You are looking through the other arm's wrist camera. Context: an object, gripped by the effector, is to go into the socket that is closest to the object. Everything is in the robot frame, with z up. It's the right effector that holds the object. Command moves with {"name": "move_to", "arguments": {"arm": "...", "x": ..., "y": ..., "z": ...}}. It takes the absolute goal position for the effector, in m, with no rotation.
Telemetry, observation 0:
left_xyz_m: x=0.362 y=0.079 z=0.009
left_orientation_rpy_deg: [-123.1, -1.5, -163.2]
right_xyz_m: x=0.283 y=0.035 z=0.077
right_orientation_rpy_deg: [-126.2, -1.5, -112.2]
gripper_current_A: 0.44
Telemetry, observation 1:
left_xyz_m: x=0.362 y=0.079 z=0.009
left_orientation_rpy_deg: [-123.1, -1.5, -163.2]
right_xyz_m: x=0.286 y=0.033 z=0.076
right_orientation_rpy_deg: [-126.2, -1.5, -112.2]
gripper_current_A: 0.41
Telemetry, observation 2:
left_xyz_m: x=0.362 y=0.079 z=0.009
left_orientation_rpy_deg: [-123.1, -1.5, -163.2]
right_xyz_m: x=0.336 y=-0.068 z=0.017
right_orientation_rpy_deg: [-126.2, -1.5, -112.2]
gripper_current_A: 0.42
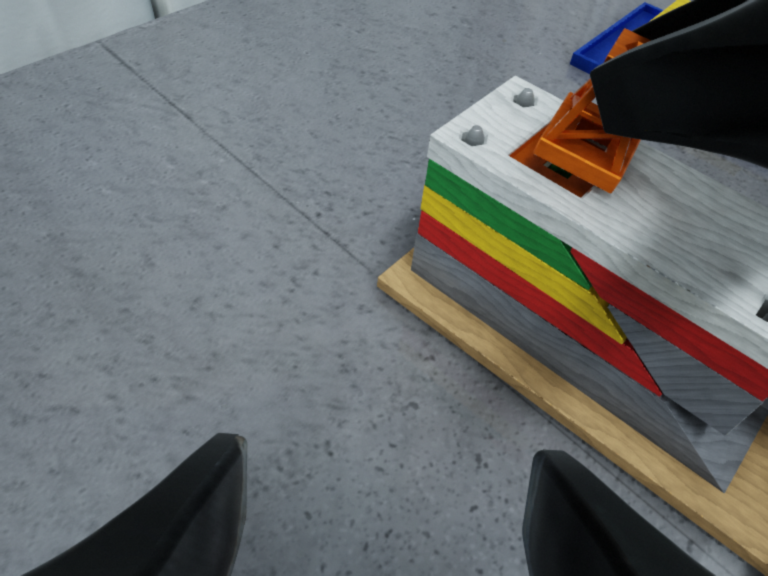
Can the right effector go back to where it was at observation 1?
{"name": "move_to", "arguments": {"arm": "right", "x": 0.286, "y": 0.033, "z": 0.076}}
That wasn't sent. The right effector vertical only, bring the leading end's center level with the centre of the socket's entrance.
{"name": "move_to", "arguments": {"arm": "right", "x": 0.336, "y": -0.068, "z": 0.011}}
